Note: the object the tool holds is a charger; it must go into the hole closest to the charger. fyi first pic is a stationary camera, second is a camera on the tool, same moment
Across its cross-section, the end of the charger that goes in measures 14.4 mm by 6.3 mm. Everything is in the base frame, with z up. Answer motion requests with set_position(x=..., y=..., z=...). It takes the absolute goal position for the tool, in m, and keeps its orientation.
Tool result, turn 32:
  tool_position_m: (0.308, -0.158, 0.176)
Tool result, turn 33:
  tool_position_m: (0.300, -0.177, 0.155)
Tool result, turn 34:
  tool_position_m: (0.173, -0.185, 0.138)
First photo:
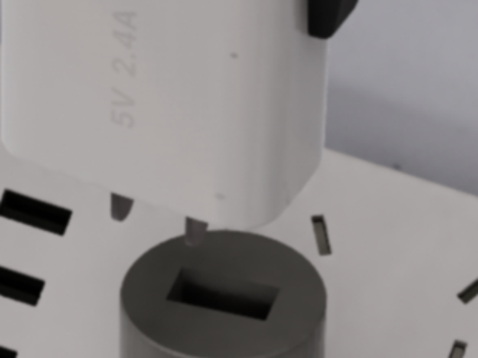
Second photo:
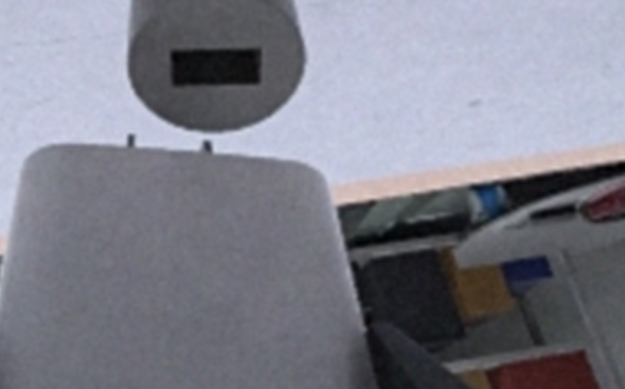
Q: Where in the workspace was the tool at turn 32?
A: (0.308, -0.158, 0.176)

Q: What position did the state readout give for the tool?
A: (0.173, -0.185, 0.138)

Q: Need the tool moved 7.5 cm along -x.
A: set_position(x=0.098, y=-0.185, z=0.138)
